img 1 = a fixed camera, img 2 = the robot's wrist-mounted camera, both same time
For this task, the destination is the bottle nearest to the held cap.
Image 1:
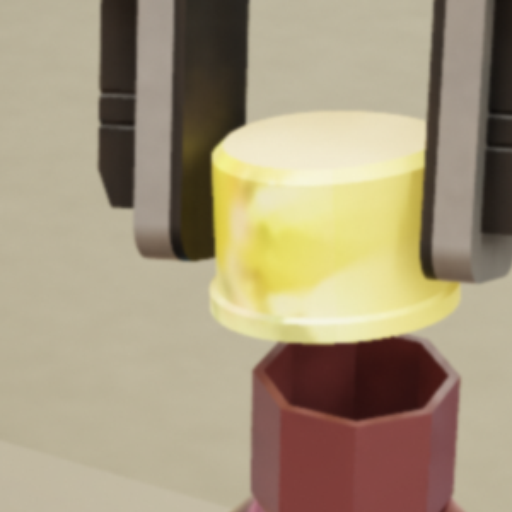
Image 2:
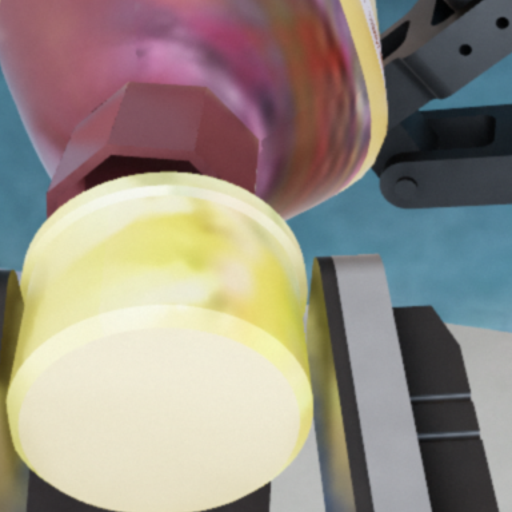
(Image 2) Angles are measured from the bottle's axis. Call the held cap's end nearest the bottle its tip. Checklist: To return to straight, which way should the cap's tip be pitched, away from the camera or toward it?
The tip should be pitched 5° away from the camera.
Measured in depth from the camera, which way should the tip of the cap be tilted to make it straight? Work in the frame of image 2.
Away from the camera
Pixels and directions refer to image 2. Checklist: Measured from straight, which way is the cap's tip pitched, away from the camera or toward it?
The tip is pitched 5° toward the camera.
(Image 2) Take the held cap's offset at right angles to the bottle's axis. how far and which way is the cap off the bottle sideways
3.1 mm right
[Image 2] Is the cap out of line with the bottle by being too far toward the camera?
Yes
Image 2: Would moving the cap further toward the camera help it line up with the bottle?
No
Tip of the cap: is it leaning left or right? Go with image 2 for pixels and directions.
Left.
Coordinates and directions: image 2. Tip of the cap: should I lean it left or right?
Right.
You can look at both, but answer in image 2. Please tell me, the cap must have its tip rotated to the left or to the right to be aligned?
To the right.
